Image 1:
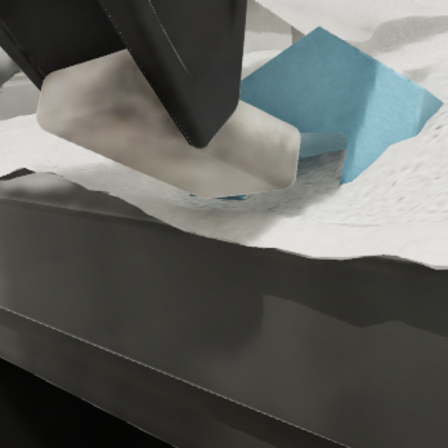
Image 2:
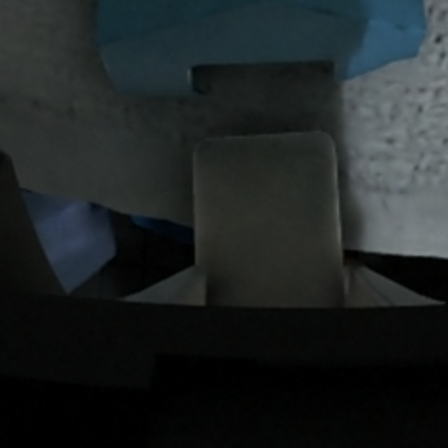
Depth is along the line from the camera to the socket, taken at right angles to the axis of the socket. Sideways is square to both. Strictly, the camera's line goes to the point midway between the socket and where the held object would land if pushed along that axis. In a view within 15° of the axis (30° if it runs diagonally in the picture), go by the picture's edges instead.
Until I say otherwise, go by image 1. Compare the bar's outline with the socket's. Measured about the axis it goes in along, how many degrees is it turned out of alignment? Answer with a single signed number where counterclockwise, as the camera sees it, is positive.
+7 degrees

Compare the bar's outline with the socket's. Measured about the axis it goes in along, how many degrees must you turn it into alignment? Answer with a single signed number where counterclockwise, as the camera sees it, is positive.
-7 degrees

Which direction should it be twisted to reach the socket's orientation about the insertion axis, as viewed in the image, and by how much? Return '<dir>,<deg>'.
clockwise,7

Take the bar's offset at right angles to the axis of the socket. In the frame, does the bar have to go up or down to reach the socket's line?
It has to go up in the frame.

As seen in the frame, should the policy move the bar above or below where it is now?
Above

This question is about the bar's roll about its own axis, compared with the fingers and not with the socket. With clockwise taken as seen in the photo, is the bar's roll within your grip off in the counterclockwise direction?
Yes

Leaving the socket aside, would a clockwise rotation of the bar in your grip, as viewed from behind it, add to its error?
No

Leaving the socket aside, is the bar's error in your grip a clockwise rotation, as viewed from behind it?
No
